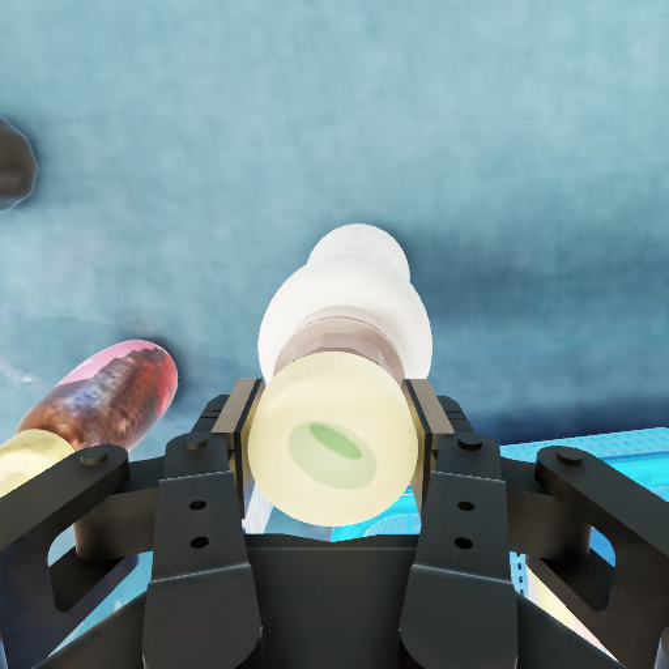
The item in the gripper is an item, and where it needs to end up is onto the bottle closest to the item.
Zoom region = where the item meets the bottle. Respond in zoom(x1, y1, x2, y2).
zoom(220, 300, 440, 520)
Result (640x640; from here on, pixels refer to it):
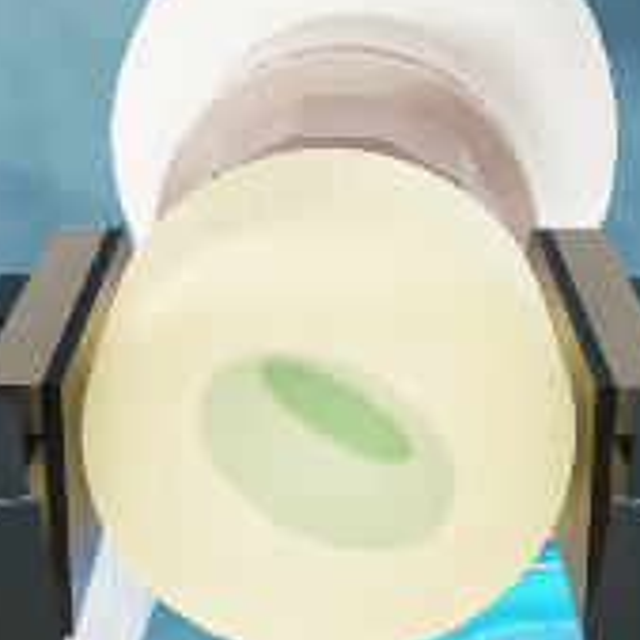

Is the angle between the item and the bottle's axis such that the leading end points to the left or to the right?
left

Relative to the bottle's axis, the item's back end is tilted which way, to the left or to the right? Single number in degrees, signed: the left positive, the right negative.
-4
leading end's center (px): (328, 353)
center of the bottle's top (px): (336, 298)
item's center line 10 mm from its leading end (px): (328, 405)
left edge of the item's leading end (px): (110, 321)
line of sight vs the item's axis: 26°
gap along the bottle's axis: 12.6 mm
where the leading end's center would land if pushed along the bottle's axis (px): (338, 298)
